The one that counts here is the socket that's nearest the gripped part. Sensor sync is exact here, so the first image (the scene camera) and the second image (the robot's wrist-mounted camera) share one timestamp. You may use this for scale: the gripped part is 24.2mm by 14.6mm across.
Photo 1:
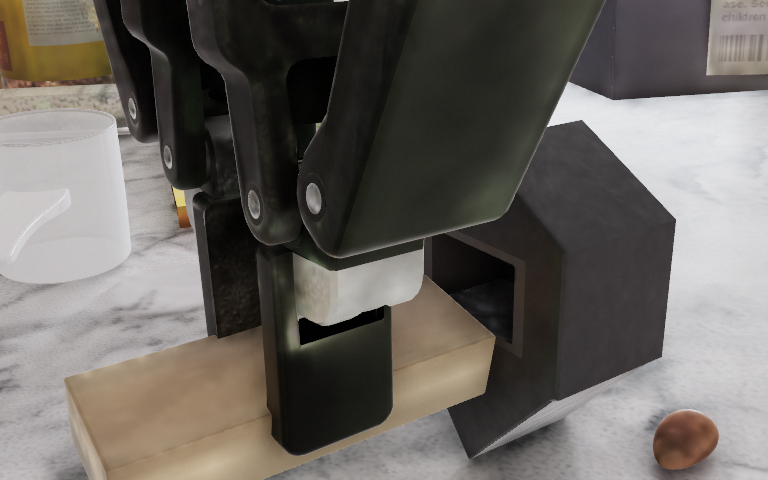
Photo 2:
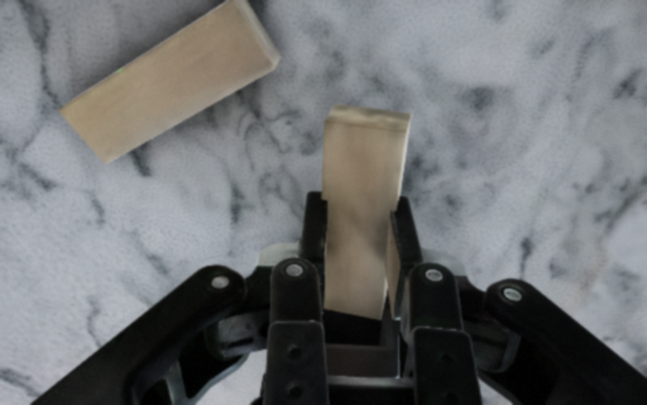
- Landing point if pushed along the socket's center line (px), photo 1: (465, 328)
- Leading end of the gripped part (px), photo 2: (352, 300)
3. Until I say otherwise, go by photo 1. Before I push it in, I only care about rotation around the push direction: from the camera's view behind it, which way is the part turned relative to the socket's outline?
Clockwise
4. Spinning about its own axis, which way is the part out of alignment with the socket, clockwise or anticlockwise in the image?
It's out clockwise.
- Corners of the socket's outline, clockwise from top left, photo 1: (431, 227), (514, 266), (512, 344), (432, 298)
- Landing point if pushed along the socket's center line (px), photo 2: (351, 306)
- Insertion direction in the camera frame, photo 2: [-0.03, 0.84, 0.54]
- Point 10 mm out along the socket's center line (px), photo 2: (350, 307)
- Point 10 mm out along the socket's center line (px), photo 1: (430, 296)
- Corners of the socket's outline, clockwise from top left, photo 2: (314, 308), (383, 312), (386, 346), (311, 342)
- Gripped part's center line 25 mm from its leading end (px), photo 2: (357, 248)
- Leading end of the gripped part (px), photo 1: (454, 332)
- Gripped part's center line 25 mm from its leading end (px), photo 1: (351, 366)
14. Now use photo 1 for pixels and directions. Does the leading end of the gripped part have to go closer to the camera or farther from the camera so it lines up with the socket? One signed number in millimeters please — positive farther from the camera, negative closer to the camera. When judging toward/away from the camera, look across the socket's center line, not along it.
-6.6
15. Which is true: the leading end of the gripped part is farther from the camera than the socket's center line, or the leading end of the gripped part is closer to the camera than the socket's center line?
Farther
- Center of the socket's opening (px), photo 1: (470, 283)
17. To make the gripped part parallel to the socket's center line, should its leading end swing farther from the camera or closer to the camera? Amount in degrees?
0°
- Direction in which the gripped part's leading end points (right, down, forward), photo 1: [0.84, -0.21, 0.50]
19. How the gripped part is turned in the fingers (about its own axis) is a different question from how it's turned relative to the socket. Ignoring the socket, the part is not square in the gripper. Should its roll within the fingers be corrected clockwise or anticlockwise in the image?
Anticlockwise
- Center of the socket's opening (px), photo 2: (348, 326)
